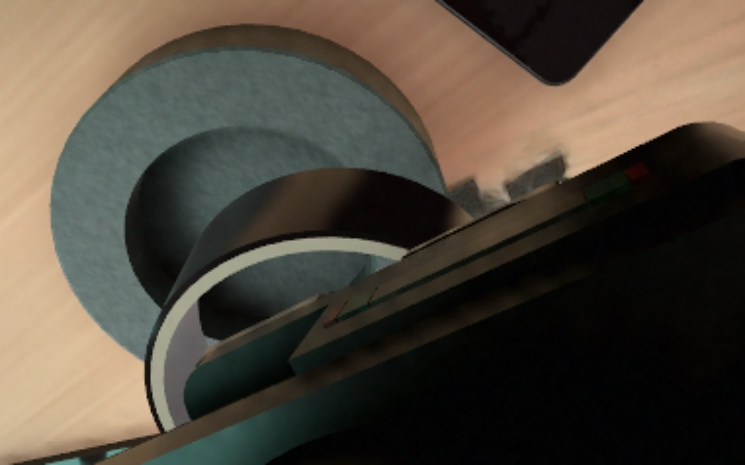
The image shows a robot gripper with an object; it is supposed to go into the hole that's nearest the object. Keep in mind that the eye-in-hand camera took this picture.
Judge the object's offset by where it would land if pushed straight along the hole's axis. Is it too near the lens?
Yes
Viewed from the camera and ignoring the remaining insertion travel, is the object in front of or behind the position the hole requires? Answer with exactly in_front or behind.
in_front
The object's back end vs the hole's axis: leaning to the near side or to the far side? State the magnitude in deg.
0°
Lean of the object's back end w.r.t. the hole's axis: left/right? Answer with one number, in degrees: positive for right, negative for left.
-4
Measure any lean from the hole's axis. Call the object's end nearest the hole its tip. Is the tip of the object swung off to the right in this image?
Yes.
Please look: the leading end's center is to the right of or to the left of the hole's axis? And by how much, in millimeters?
29.2 mm right
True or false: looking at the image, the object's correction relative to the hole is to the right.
False
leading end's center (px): [345, 319]
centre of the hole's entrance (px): [252, 246]
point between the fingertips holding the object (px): [502, 299]
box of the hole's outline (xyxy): [124, 126, 379, 346]
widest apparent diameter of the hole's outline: 257 px
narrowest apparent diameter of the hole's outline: 217 px
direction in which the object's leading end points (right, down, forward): [0.07, -0.47, 0.88]
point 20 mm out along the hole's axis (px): [244, 279]
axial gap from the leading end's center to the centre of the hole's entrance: 55.2 mm
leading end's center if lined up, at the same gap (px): [228, 352]
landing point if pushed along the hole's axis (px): [344, 217]
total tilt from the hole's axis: 4°
